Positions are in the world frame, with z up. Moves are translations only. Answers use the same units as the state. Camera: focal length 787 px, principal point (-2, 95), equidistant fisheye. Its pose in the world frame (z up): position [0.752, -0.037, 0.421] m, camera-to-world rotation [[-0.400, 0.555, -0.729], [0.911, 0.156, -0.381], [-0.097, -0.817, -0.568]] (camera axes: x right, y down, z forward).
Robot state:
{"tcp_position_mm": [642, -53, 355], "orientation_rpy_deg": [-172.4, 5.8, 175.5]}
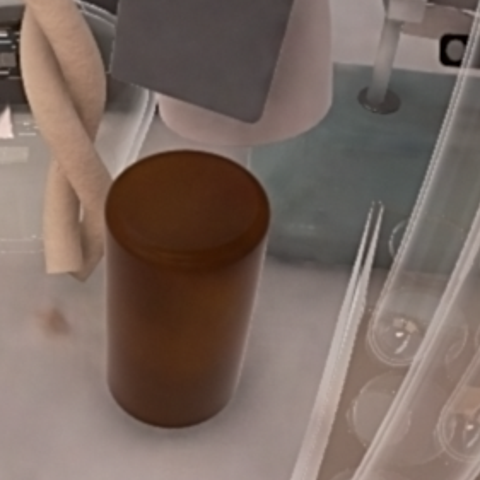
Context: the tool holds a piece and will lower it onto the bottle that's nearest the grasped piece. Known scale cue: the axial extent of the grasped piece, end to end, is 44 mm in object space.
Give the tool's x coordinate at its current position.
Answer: 642 mm

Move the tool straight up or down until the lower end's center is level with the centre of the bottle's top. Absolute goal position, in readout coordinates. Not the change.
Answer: [642, -53, 333]

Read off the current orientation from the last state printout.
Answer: [-172.4, 5.8, 175.5]

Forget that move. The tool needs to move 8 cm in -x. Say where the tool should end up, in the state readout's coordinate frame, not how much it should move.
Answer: [562, -53, 355]
